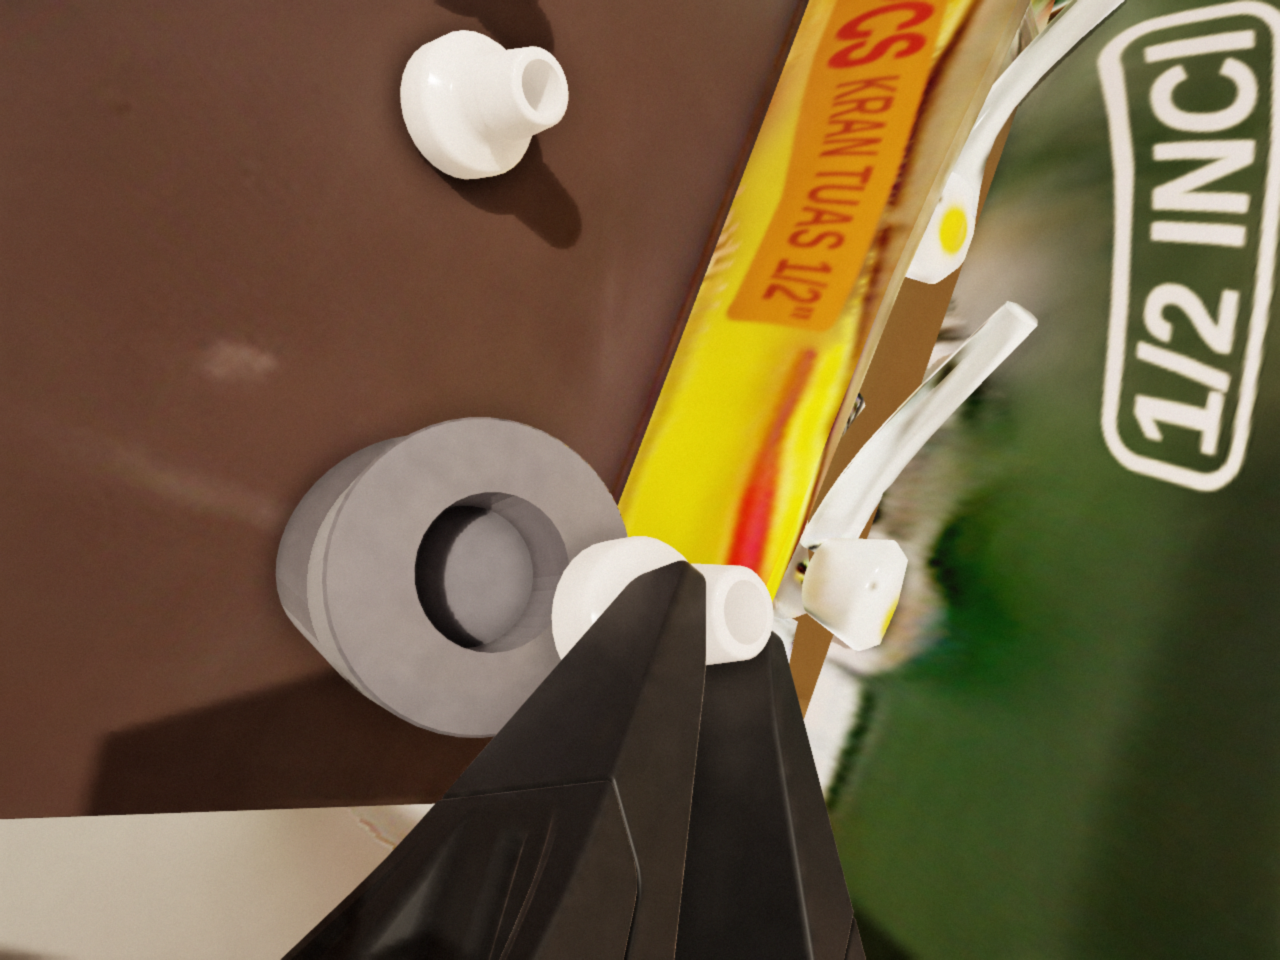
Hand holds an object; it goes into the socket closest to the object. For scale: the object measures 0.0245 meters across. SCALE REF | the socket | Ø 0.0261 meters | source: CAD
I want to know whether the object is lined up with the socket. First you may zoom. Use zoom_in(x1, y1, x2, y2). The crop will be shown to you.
zoom_in(240, 330, 840, 930)
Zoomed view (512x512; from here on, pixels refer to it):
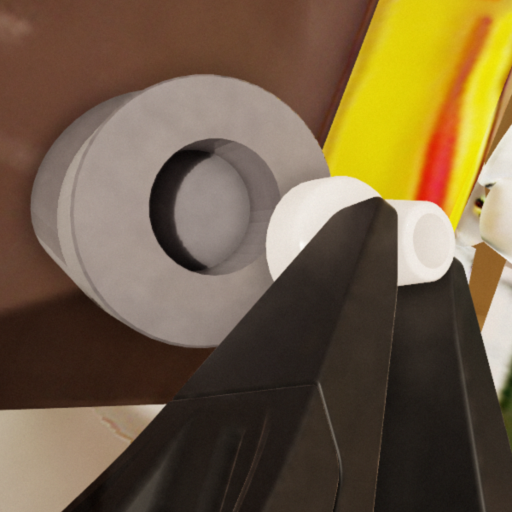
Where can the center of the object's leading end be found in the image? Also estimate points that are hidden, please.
[319, 245]
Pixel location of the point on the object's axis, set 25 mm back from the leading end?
[416, 241]
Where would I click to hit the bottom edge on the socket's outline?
[220, 275]
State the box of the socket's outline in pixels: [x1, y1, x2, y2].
[149, 138, 280, 274]
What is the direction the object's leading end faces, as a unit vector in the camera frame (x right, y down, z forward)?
[-0.64, 0.17, 0.75]
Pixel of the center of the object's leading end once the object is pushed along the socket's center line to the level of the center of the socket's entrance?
[295, 244]
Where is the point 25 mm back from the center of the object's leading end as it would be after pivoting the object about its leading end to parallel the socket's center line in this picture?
[396, 246]
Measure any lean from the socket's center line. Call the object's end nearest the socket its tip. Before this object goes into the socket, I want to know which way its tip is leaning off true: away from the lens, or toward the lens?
Toward the lens
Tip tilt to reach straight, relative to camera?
10° away from the camera.
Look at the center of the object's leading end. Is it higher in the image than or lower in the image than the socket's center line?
lower
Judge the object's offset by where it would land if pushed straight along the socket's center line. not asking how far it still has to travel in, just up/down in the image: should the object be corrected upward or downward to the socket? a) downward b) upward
b
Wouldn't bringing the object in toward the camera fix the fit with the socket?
Yes
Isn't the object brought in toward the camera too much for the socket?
No
